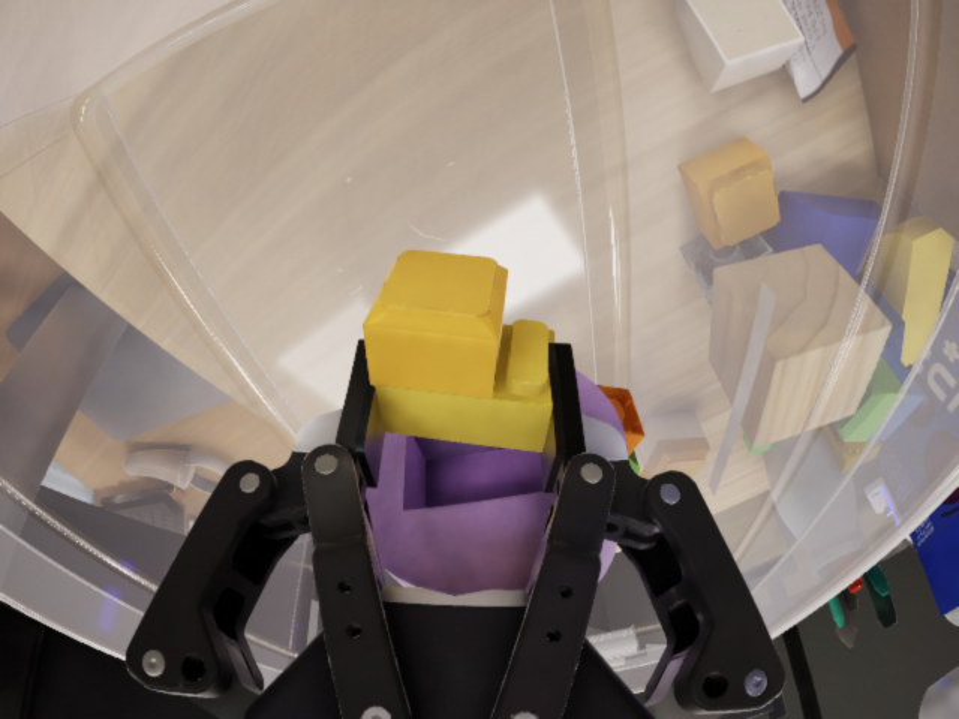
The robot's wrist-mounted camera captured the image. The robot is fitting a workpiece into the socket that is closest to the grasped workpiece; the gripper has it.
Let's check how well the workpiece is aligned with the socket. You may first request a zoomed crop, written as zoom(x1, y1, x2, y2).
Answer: zoom(280, 240, 680, 640)
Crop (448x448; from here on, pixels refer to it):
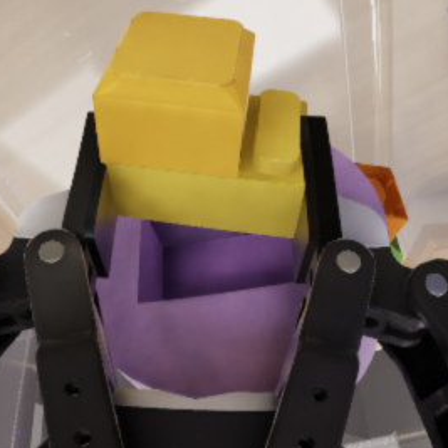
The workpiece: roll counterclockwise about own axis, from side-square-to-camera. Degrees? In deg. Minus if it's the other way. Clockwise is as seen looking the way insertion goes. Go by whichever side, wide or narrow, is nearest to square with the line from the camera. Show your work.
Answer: Across its leading end, its midline runs from [123, 171] to [296, 192]
Square to the camera, that would run from [121, 177] to [296, 186]
So it's rolled about 5° clockwise
=> -5
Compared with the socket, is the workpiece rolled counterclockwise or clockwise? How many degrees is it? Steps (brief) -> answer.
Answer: Across its leading end, its midline runs from [123, 171] to [296, 192]
Matched to the socket, that would run from [120, 181] to [295, 182]
So it's rolled about 10° clockwise
=> clockwise, 10°
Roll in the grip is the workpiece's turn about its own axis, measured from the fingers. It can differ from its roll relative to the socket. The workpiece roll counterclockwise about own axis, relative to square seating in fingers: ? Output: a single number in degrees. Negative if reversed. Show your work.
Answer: Across its leading end, its midline runs from [123, 171] to [296, 192]
Square in the fingers, that would run from [121, 177] to [296, 185]
So it's rolled about 6° clockwise
=> -6
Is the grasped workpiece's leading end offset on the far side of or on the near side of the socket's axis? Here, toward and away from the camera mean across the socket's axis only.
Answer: far side
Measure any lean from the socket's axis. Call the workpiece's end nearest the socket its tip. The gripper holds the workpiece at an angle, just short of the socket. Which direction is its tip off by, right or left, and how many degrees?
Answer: Left, 15 degrees
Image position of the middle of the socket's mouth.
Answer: [222, 240]
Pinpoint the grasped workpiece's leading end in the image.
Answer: [208, 182]
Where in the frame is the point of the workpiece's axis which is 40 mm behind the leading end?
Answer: [215, 58]
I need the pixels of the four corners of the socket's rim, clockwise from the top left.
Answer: [141, 206], [300, 180], [319, 277], [137, 303]
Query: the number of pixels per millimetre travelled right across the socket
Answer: 3.5
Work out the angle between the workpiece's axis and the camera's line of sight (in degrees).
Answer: 43°
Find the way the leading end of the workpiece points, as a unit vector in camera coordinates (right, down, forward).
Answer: [-0.06, 0.75, 0.66]
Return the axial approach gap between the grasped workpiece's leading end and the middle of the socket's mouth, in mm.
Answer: 18.5 mm
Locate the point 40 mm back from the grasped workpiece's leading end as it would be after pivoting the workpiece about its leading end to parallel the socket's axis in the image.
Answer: [170, 67]
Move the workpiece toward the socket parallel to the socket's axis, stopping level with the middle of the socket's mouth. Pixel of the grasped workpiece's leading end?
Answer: [222, 221]
